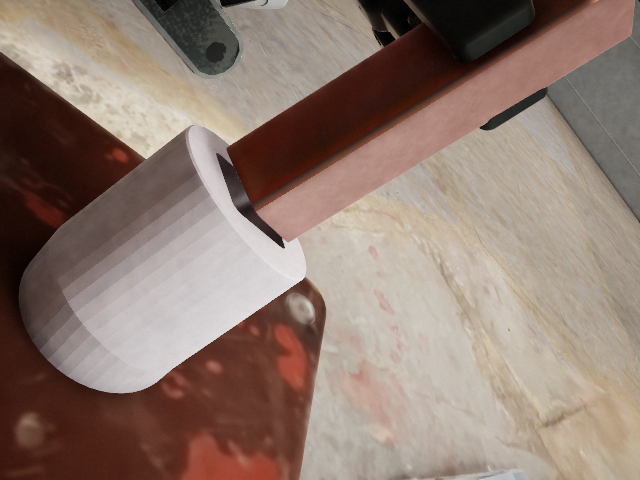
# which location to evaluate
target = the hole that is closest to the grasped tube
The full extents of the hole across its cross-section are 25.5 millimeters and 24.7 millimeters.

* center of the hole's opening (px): (250, 200)
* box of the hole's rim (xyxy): [214, 149, 287, 252]
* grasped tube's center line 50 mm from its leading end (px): (412, 100)

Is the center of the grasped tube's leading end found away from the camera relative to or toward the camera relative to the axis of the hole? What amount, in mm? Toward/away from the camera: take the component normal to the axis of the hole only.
0.0 mm
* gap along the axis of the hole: 2.4 mm
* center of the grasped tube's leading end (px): (257, 196)

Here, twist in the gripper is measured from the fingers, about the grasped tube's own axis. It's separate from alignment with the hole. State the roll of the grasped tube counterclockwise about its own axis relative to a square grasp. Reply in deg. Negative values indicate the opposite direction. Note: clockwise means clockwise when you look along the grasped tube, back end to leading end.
8
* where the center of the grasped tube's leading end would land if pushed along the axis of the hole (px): (251, 201)

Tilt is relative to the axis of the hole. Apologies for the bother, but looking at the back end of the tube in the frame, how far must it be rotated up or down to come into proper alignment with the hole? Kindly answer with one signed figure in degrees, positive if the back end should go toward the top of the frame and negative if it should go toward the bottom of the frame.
+4°

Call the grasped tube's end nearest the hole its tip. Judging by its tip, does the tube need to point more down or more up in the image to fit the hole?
down
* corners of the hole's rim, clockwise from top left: (214, 149), (264, 194), (287, 252), (234, 208)

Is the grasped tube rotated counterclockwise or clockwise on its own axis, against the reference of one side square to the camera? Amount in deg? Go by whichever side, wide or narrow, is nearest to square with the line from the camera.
clockwise, 35°

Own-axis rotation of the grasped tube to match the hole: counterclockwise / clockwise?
clockwise
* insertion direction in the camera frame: [-0.80, 0.56, 0.21]
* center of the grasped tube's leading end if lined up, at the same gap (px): (257, 195)

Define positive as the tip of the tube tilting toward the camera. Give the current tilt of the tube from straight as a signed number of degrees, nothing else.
4

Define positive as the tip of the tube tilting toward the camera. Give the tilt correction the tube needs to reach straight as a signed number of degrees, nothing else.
-4
